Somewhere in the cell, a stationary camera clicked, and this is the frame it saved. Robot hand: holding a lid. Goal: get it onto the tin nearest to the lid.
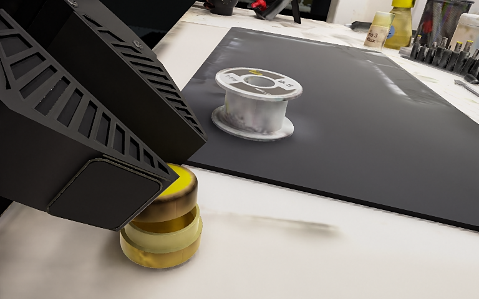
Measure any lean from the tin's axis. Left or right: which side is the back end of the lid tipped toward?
Left
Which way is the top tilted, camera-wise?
Away from the camera.
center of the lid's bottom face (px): [154, 198]
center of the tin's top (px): [163, 209]
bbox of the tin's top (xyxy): [124, 188, 199, 235]
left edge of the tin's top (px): [124, 209]
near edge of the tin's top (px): [162, 235]
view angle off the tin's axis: 50.7°
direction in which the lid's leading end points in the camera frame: [-0.07, 0.93, 0.37]
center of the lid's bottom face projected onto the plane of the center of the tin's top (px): [154, 209]
